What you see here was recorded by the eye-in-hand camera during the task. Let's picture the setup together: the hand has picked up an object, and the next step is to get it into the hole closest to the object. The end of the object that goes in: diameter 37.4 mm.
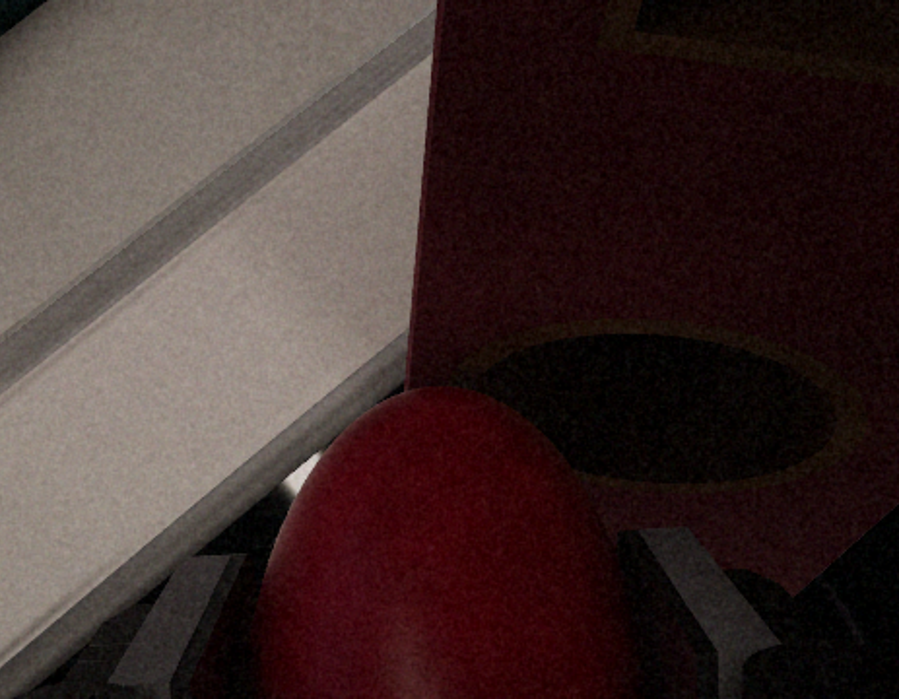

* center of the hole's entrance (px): (649, 416)
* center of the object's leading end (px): (439, 396)
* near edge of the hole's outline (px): (672, 335)
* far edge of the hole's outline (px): (630, 480)
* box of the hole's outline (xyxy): [474, 333, 836, 483]
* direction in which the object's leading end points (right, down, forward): [0.02, -0.89, 0.46]
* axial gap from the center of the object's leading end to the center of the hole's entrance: 2 mm
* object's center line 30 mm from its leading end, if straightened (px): (398, 669)
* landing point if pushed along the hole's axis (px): (442, 379)
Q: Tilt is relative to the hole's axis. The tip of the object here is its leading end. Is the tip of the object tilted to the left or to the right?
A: The tip is tilted to the left.
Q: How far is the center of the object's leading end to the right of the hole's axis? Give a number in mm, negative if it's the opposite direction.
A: -23
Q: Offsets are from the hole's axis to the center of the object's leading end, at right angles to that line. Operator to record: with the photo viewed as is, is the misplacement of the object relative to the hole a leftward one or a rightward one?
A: Leftward
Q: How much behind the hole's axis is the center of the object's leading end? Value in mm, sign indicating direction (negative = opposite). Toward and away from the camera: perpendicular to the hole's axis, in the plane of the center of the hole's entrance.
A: -4
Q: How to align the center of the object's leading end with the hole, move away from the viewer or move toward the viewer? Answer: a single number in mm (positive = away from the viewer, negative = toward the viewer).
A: +4
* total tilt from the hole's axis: 9°
